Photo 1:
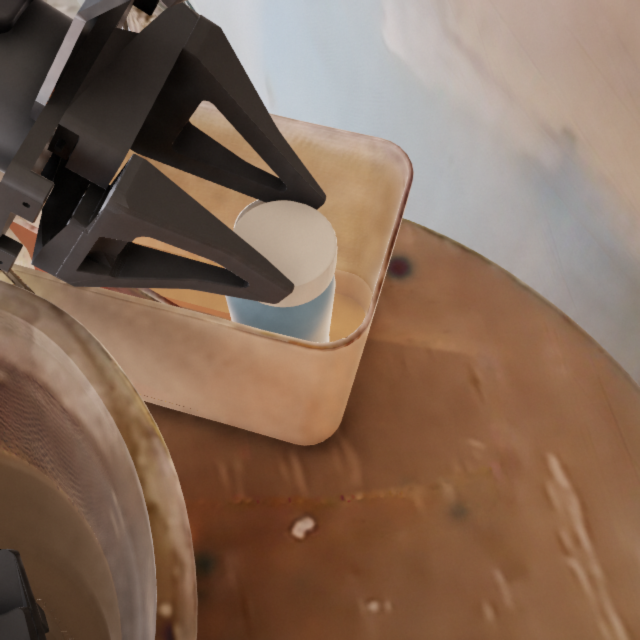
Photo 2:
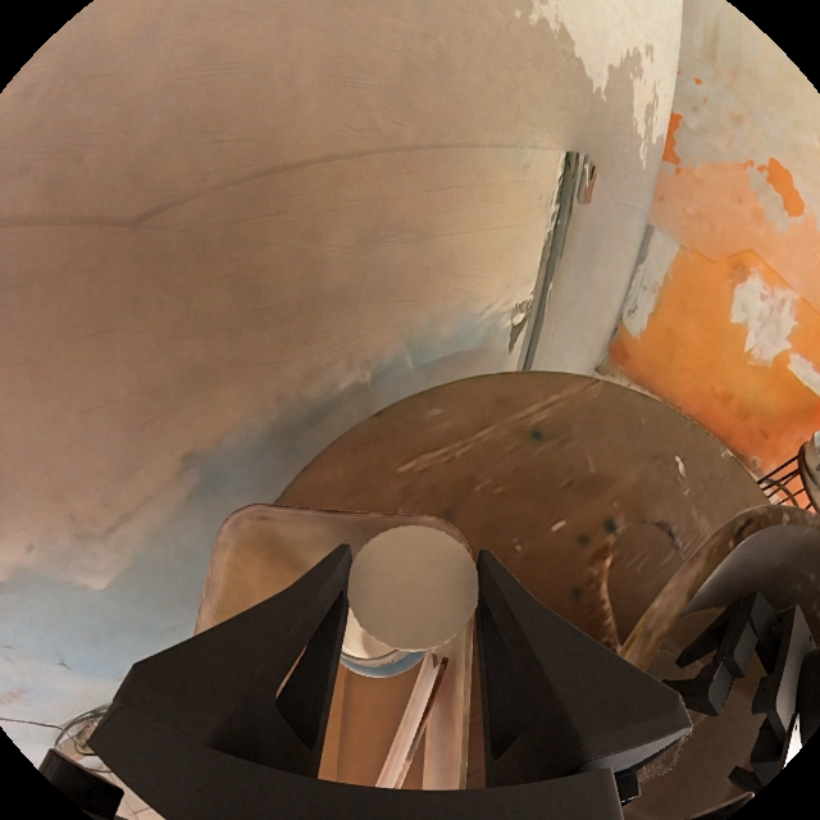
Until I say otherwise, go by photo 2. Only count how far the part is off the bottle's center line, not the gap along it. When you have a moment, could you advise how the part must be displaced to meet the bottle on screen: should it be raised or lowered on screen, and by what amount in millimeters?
Lowered, 7.2 mm

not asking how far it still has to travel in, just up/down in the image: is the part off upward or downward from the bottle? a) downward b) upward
b

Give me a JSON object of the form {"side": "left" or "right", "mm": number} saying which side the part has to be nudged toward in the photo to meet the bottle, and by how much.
{"side": "left", "mm": 15.9}

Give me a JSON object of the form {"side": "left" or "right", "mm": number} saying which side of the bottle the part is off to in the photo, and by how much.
{"side": "right", "mm": 15.9}
